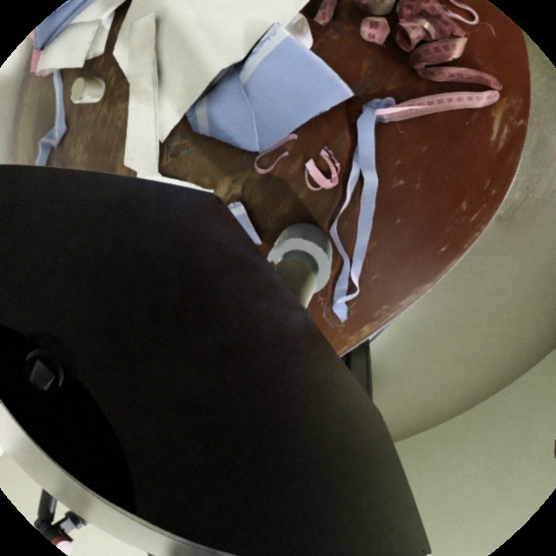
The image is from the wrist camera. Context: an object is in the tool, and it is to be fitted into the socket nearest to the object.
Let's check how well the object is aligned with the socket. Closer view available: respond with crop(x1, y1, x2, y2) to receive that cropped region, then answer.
crop(260, 220, 360, 320)
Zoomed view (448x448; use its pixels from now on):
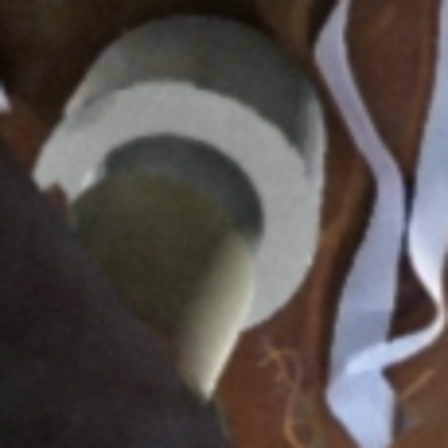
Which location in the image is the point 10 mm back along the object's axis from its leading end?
[137, 291]
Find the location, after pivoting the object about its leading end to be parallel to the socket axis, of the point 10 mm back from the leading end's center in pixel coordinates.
[145, 292]
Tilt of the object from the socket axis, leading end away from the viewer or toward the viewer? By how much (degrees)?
toward, 2°
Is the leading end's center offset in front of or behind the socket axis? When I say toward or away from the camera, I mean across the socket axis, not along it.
in front
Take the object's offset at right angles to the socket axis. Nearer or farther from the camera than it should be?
nearer
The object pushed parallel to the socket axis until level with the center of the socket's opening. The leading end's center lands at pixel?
[176, 199]
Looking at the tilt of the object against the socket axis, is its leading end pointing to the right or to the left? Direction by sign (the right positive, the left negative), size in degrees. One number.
+8
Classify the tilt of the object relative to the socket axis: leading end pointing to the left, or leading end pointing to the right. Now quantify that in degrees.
right, 8°
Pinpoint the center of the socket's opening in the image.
[170, 220]
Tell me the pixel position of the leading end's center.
[155, 263]
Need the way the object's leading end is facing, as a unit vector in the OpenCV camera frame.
[0.36, -0.48, 0.80]
